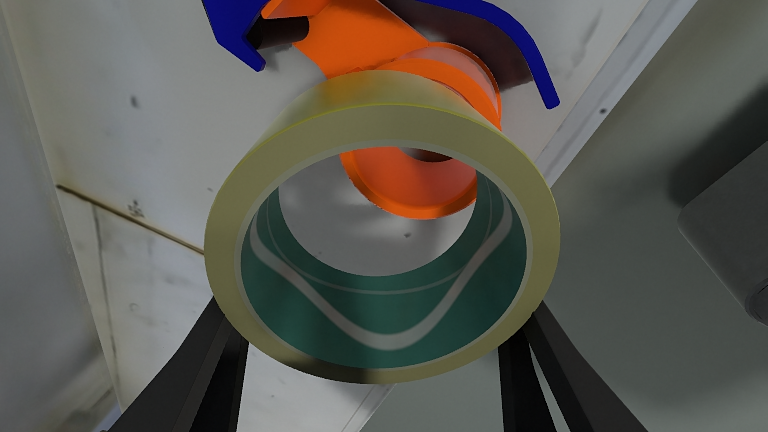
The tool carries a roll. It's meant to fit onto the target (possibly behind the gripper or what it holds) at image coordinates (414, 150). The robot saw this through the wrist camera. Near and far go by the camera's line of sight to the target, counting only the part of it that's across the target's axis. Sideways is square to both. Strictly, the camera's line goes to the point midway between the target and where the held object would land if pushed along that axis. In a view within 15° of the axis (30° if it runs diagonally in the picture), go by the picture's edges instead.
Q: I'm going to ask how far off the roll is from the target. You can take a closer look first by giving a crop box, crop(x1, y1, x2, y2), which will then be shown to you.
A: crop(150, 20, 520, 390)
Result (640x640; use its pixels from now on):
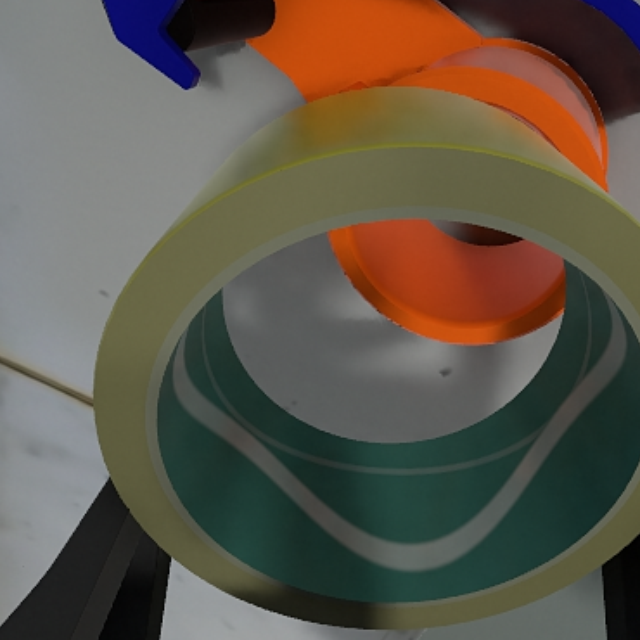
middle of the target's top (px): [456, 225]
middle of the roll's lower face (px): [396, 313]
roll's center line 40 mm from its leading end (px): [406, 429]
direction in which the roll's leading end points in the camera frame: [-0.05, -0.52, 0.85]
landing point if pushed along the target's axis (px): [428, 255]
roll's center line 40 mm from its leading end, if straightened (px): [332, 429]
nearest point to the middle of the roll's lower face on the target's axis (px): [428, 280]
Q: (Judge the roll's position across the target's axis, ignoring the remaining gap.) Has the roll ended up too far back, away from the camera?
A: Yes
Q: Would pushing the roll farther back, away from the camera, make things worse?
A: Yes
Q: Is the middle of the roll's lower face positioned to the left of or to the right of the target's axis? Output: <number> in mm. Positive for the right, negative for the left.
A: -3
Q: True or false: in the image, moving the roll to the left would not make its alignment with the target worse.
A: False
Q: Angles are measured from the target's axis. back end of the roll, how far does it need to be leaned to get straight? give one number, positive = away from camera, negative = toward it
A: +9°
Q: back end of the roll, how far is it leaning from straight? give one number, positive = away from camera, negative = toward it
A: -9°
